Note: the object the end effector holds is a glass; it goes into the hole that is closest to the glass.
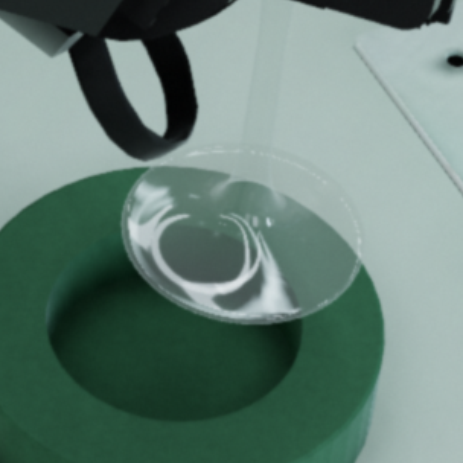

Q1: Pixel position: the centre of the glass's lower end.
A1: [243, 235]
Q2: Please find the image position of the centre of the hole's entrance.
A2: [174, 320]
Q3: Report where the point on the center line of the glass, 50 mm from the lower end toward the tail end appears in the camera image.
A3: [263, 105]
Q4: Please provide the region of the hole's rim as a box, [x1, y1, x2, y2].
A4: [46, 224, 302, 421]
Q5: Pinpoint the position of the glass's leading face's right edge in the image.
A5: [364, 250]
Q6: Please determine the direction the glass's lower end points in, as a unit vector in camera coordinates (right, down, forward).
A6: [-0.10, 0.67, 0.73]
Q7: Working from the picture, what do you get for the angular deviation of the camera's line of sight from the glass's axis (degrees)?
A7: 44°
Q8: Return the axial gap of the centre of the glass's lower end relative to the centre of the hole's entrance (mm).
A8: 37 mm
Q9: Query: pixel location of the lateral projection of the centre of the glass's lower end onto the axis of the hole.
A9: [182, 234]
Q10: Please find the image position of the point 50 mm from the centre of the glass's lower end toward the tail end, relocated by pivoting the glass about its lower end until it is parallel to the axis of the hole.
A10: [257, 110]
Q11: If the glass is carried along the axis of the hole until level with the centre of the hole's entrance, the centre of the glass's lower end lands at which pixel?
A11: [233, 320]
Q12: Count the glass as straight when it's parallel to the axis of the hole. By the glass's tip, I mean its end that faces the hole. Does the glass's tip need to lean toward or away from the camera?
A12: It needs to lean away from the camera.
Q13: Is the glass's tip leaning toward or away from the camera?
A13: It's leaning toward the camera.
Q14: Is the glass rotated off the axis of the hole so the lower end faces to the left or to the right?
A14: left
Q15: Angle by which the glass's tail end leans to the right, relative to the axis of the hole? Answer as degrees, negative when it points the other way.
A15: 2
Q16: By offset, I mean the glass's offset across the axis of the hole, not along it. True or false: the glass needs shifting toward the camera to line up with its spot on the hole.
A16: True
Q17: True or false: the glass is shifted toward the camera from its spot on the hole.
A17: False
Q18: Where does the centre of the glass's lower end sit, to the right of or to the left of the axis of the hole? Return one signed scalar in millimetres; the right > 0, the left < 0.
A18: 17
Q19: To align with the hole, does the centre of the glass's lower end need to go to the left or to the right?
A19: left
